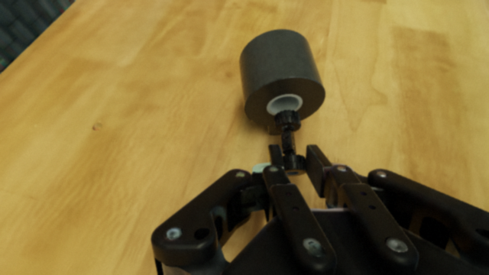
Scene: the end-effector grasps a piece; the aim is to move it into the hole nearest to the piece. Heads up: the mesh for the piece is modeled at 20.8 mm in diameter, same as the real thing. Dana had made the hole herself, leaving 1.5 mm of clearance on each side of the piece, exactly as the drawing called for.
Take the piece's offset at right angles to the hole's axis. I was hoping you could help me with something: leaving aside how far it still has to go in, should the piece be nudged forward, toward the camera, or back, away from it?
forward
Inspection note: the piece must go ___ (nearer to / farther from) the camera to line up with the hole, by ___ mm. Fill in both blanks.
Nearer to, 6.6 mm
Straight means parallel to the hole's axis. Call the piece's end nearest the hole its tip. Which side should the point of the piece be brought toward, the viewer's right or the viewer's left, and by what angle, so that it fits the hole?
The viewer's left, 6°
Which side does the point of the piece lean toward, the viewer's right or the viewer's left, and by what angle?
The viewer's right, 6°
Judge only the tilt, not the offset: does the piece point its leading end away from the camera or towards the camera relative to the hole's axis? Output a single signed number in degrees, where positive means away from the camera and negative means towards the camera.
-2
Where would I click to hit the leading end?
(286, 115)
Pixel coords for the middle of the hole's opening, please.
(284, 105)
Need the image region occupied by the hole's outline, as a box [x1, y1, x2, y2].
[270, 96, 299, 114]
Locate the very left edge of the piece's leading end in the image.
(274, 117)
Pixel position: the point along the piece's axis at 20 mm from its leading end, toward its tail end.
(289, 137)
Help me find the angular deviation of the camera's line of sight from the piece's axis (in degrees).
60
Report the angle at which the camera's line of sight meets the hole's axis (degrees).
56
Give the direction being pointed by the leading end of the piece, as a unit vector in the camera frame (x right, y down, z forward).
[-0.01, -0.91, 0.42]
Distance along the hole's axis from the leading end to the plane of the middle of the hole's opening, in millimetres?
6.0 mm
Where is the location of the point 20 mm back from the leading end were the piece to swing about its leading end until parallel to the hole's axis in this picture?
(291, 137)
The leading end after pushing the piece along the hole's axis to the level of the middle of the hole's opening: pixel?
(285, 110)
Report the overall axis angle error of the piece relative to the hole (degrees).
6
